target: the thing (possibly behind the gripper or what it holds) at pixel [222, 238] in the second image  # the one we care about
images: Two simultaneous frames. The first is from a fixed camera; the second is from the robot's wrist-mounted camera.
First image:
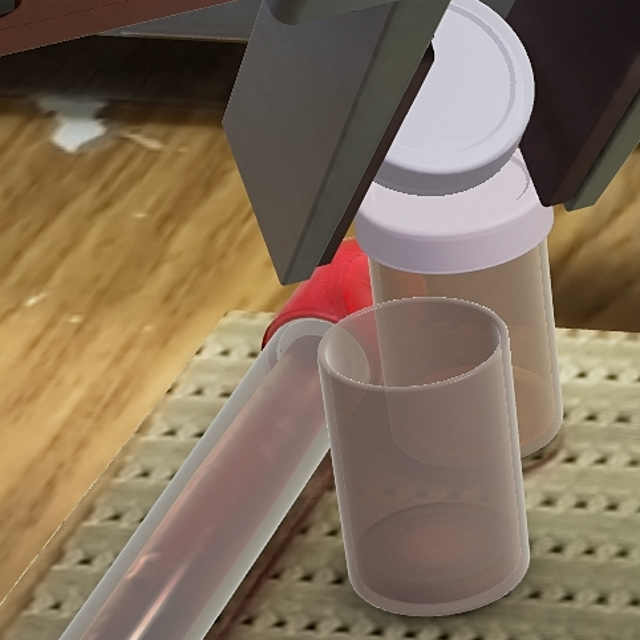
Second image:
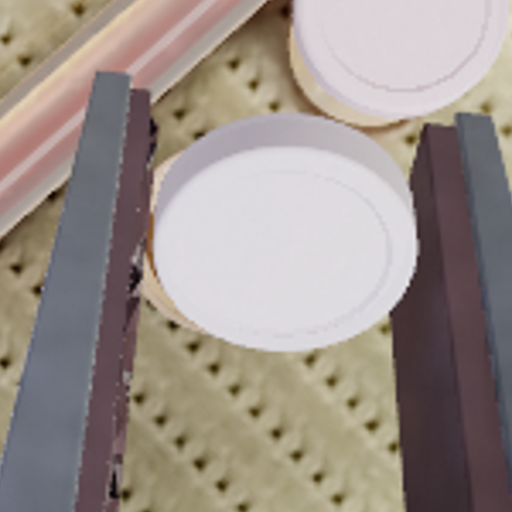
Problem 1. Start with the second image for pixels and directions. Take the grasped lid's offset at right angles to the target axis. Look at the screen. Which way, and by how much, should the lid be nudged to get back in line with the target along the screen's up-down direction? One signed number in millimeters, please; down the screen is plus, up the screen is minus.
+1.4 mm
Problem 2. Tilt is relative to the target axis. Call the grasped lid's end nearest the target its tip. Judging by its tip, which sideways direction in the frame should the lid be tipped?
Left
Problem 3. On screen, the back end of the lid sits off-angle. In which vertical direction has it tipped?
Down
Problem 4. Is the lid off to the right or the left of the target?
It's off to the right.
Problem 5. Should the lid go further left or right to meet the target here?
left
